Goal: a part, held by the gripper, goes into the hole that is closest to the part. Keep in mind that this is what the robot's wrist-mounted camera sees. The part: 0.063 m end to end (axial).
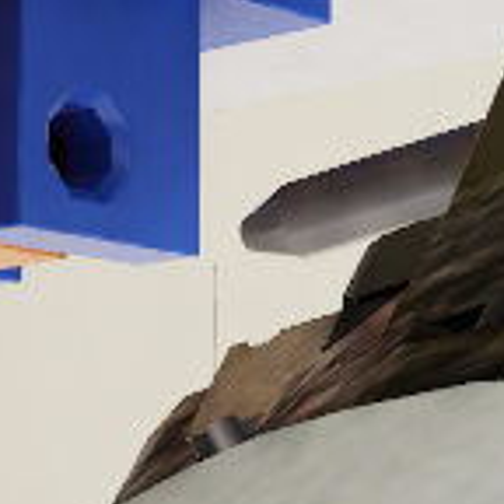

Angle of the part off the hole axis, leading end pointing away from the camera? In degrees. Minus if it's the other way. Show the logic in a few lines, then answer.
Leading end at (245, 237)
10 mm back along its center line: (351, 203)
If it were straight, that would be at (339, 223)
The difference has a component of 19.6 px further from the camera
At about 7.89 px/mm, that's 19.6 / 7.89 = 2.5 mm
Its tail end leans asin(2.5 / 10) = 14° that way, so its leading end points nearer to the camera
So: -14
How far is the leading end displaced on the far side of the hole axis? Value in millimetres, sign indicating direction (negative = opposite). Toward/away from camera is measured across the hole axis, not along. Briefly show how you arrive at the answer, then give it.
Leading end at (245, 237), hole at (89, 145)
Gap along the axis ≈ 14.1 mm
Pushed straight in, it lands at (123, 255)
Its miss has a component of 14.2 px further from the camera
Scale that way ≈ 8.21 px/mm
Offset = 14.2 / 8.21 = 1.7 mm
So: 1.7
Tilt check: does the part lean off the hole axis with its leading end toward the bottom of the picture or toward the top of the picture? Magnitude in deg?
down, 8°
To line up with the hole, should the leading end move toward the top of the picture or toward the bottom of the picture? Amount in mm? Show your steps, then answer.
Leading end at (245, 237), hole at (89, 145)
Gap along the axis ≈ 14.1 mm
Pushed straight in, it lands at (123, 255)
Its miss has a component of 114.4 px toward the bottom of the picture
Scale that way ≈ 11.71 px/mm
Offset = 114.4 / 11.71 = 9.8 mm
So: up, 9.8 mm
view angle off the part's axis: 63°
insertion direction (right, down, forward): [-0.75, 0.12, 0.65]
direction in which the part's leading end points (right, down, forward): [-0.86, 0.28, 0.44]
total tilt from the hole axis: 16°
